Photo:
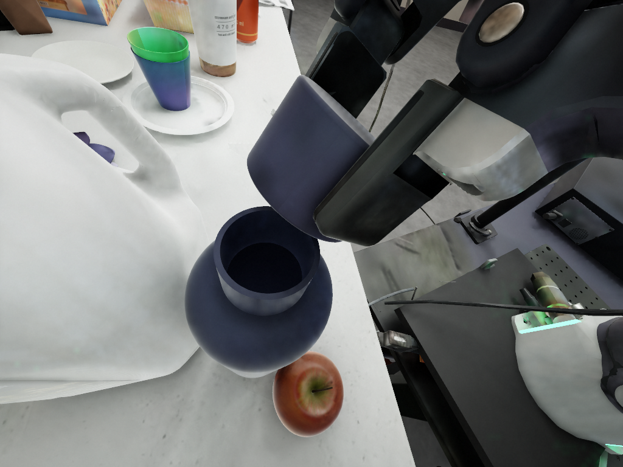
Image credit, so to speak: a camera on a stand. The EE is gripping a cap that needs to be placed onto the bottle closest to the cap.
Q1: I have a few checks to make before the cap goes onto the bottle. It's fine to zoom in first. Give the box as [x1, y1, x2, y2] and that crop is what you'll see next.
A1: [170, 110, 450, 390]
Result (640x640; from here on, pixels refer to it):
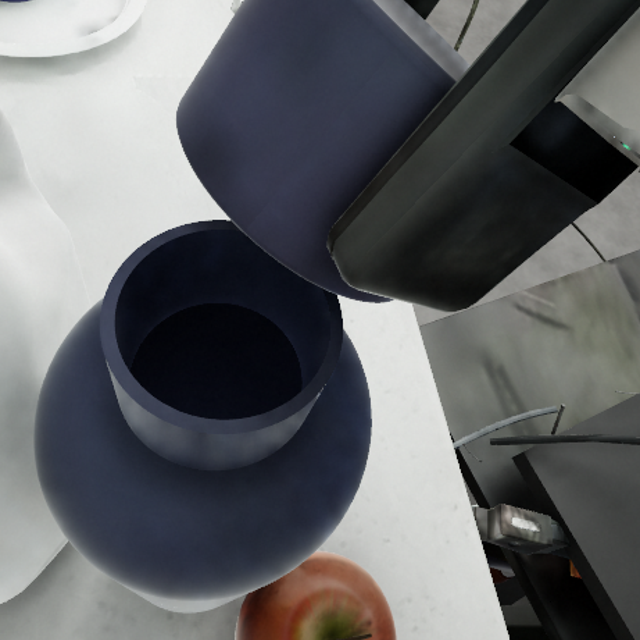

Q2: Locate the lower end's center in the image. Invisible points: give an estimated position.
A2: (301, 194)

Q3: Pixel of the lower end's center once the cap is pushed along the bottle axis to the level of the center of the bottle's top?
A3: (287, 245)

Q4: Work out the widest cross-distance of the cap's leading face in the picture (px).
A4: 294

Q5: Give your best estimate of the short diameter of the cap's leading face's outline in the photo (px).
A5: 117

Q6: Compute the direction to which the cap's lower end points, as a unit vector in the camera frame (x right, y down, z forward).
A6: [-0.62, 0.63, 0.47]

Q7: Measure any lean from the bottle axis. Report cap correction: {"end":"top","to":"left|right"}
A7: {"end":"top","to":"left"}

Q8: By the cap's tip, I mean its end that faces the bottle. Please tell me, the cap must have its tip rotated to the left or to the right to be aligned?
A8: To the right.

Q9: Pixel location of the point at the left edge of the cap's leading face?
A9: (177, 104)

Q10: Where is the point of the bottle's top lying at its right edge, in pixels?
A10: (344, 339)

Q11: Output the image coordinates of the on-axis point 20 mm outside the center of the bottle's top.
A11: (238, 238)

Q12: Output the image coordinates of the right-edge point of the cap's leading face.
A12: (405, 269)

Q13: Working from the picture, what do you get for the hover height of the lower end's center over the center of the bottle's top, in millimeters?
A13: 13.3

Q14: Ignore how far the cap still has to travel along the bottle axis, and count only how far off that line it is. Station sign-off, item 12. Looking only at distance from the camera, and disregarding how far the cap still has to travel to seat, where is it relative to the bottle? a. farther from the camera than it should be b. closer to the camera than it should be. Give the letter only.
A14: a

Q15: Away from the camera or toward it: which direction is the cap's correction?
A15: Toward the camera.

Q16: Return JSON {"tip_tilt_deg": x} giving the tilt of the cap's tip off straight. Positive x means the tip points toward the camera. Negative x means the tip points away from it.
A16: {"tip_tilt_deg": 22}

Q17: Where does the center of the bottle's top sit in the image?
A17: (227, 315)
